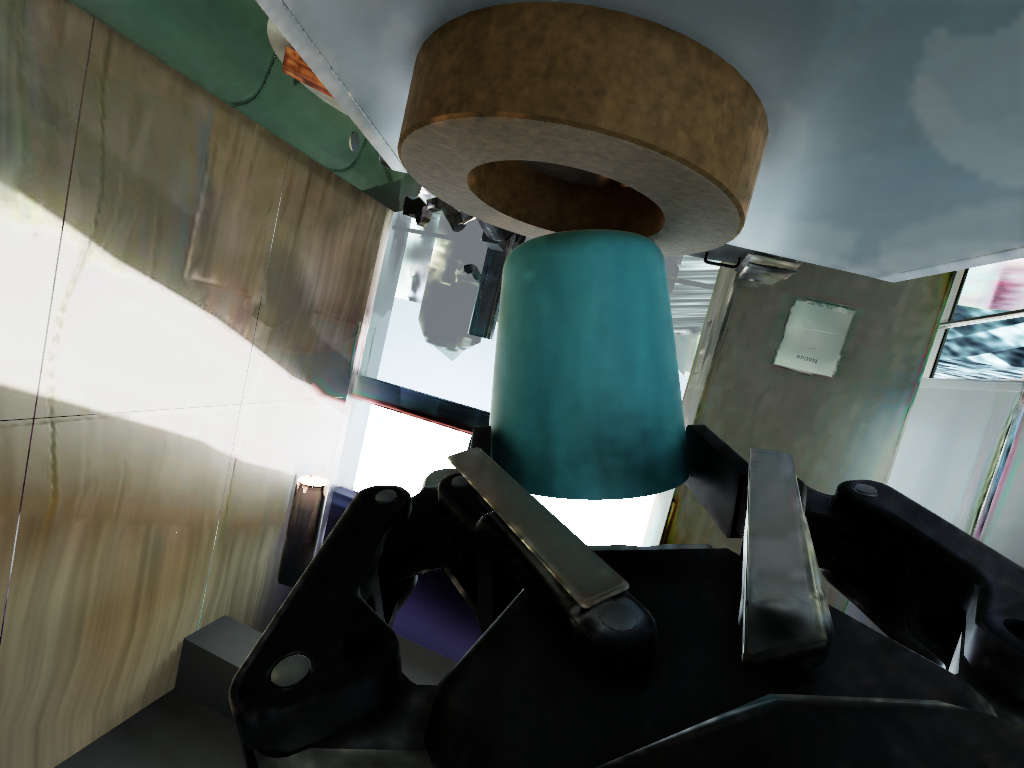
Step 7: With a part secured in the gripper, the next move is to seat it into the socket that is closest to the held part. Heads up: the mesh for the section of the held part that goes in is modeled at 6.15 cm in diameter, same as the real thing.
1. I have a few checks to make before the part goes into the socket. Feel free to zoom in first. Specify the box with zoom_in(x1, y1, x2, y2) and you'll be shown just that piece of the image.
zoom_in(420, 140, 850, 570)
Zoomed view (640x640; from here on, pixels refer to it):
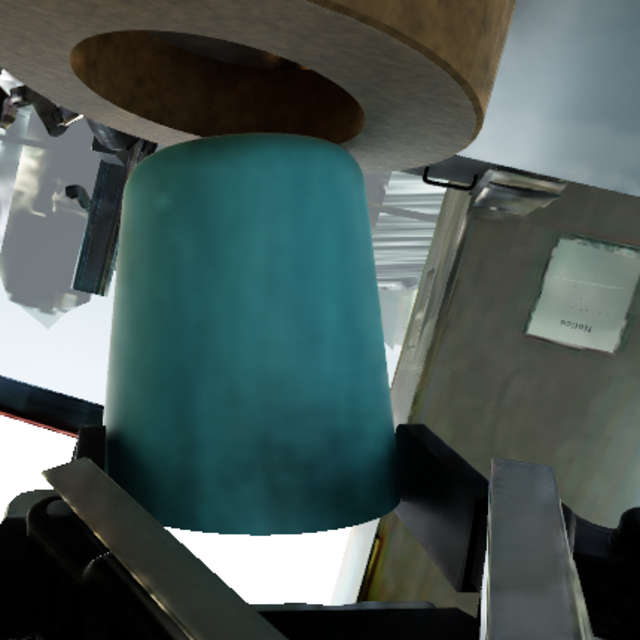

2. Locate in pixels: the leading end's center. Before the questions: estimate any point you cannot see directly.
(240, 153)

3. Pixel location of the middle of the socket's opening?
(214, 99)

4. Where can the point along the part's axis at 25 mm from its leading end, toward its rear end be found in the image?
(241, 254)

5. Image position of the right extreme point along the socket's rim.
(360, 132)

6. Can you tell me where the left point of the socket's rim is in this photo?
(71, 67)

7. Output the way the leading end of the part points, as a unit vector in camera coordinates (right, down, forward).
[-0.03, -1.00, -0.09]

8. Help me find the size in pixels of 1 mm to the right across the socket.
4.4

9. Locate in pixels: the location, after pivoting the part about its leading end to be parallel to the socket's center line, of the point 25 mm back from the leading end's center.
(215, 252)

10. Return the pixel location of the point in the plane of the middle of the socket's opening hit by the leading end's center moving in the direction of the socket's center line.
(246, 126)

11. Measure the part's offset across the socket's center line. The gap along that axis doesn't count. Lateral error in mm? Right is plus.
9.0 mm

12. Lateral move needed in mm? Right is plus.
-9.0 mm

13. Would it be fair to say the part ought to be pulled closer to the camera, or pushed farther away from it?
pulled

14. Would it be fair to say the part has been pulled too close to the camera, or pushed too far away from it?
pushed
